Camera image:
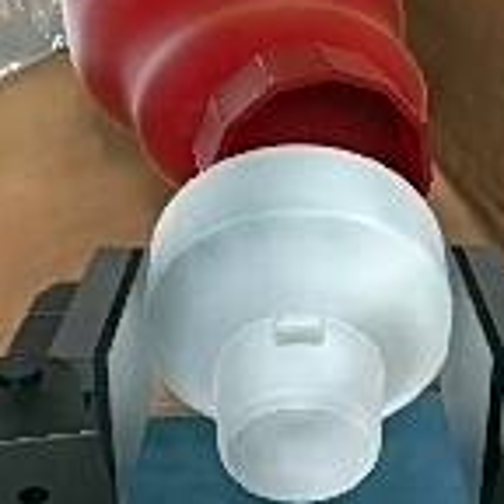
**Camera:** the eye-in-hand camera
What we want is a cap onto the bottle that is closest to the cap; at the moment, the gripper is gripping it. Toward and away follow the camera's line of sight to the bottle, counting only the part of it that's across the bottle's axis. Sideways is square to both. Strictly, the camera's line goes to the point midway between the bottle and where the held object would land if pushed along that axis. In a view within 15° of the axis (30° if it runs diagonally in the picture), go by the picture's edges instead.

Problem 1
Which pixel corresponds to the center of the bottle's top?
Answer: (322, 181)

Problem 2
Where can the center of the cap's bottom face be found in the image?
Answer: (297, 263)

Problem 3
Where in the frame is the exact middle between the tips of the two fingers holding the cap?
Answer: (298, 328)

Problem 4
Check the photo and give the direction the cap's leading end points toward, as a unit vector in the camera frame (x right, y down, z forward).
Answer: [0.04, -0.63, 0.78]

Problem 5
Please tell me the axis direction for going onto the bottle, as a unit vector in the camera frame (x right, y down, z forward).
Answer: [-0.16, -0.47, 0.87]

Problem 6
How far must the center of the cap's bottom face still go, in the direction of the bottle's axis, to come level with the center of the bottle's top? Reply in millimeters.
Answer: 15.3 mm

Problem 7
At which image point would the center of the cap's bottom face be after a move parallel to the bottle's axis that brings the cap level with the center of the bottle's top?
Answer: (276, 214)

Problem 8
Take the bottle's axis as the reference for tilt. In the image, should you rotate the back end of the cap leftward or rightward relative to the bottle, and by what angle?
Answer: Rightward, 15°

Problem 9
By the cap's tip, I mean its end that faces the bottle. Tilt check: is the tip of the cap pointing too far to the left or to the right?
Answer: right

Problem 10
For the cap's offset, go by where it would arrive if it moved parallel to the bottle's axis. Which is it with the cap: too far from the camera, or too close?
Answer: Too far from the camera, 1.7 mm.

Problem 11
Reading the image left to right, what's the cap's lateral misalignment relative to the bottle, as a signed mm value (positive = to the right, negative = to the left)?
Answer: -8.6 mm

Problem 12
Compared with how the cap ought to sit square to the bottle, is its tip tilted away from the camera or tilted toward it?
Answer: Toward it

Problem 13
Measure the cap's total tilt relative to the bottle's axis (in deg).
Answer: 16°
